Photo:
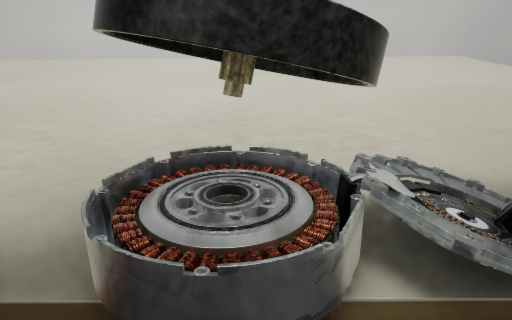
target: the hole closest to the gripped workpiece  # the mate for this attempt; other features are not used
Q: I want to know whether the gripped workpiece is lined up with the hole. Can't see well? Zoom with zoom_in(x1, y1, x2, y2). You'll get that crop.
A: zoom_in(80, 0, 370, 290)
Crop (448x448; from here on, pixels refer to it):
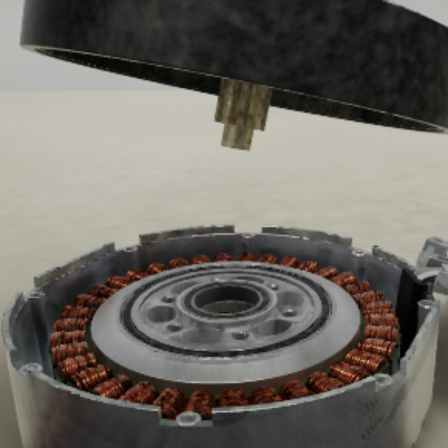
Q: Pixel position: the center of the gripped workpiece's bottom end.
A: (235, 148)
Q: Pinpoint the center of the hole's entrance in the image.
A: (227, 298)
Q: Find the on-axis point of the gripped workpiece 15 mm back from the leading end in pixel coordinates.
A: (248, 74)
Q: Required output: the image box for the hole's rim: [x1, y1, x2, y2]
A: [193, 285, 259, 313]
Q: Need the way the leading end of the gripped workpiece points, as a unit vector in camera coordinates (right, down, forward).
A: [-0.19, 0.96, 0.19]
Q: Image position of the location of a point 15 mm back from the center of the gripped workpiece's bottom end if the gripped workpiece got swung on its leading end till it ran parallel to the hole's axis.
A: (233, 73)
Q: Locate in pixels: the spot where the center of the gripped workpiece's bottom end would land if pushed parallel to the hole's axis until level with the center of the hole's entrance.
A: (240, 301)
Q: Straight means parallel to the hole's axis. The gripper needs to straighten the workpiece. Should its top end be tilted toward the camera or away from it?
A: toward
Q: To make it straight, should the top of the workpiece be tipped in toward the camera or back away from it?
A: It should be tipped 8.1 degrees in toward the camera.
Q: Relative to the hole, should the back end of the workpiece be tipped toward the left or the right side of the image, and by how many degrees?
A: Toward the left side, 12.0 degrees
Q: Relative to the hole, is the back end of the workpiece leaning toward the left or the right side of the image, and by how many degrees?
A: Toward the right side, 12.0 degrees
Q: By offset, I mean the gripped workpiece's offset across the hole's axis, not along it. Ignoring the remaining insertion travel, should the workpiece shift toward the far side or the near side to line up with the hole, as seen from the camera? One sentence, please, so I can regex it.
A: It should shift toward the far side.
